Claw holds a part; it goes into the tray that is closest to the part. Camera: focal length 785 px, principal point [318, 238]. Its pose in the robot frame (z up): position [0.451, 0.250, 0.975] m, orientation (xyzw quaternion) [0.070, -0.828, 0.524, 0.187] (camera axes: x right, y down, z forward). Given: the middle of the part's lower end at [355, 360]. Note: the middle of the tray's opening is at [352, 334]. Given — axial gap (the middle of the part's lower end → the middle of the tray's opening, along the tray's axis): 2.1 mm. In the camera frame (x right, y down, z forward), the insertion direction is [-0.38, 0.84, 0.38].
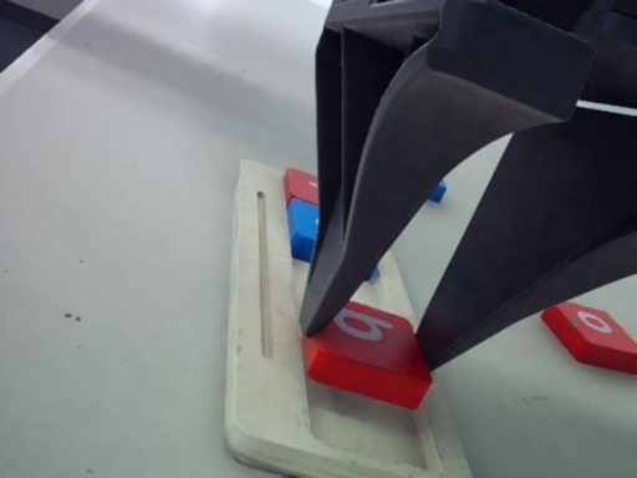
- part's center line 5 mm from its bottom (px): [363, 346]
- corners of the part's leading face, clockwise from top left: [297, 313], [396, 344], [419, 412], [307, 380]
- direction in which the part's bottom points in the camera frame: [-0.39, 0.84, 0.37]
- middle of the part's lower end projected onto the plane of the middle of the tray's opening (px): [352, 366]
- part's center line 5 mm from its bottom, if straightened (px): [363, 346]
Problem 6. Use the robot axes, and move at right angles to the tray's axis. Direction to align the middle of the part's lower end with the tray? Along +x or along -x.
-x
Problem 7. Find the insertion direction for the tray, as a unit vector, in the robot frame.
[0.00, 0.00, -1.00]
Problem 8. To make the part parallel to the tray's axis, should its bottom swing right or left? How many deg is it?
0 degrees
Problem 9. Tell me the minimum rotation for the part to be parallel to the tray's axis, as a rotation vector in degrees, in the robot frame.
[-1, 0, 0]
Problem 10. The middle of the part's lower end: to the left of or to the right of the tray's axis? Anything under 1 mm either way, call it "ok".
right
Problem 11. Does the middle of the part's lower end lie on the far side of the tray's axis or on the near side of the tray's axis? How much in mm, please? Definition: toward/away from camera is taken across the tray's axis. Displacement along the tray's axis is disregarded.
near side, 16.6 mm
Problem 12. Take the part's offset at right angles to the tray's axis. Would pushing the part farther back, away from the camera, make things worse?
No
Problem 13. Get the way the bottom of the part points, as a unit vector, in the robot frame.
[0.00, 0.01, -1.00]
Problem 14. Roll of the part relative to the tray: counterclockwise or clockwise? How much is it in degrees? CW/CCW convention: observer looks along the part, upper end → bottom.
counterclockwise, 1 degree
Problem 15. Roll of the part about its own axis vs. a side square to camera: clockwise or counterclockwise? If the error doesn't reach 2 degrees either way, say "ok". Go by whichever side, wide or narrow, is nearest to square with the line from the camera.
counterclockwise
